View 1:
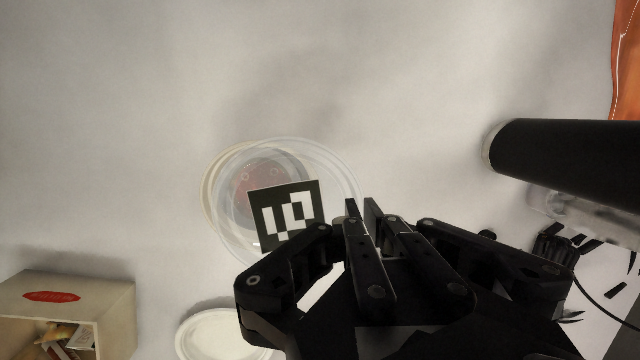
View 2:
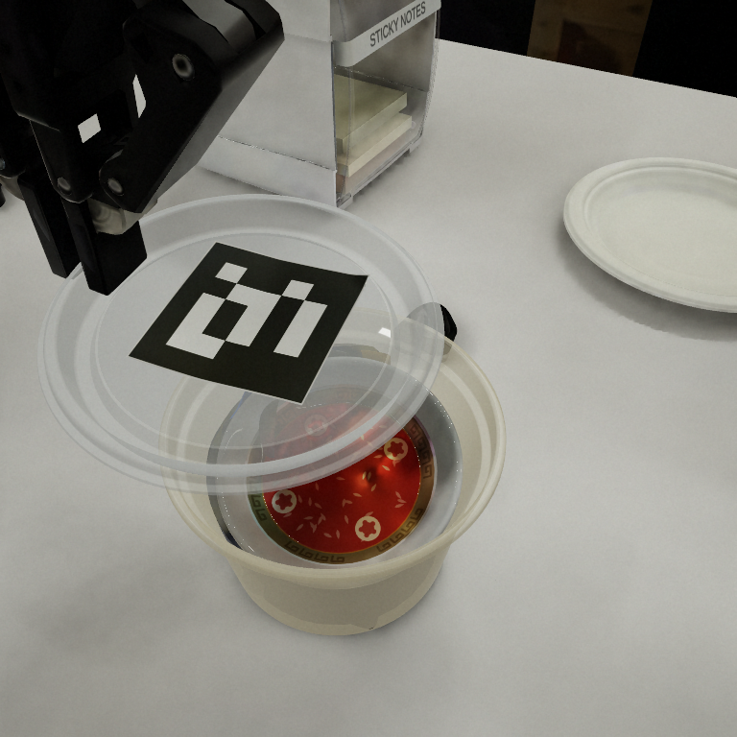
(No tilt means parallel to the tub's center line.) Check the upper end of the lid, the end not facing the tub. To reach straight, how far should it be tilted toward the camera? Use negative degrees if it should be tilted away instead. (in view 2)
-4°

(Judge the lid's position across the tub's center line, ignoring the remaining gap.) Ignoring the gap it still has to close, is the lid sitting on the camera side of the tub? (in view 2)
No

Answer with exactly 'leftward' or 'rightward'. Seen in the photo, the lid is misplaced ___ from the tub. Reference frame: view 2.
leftward
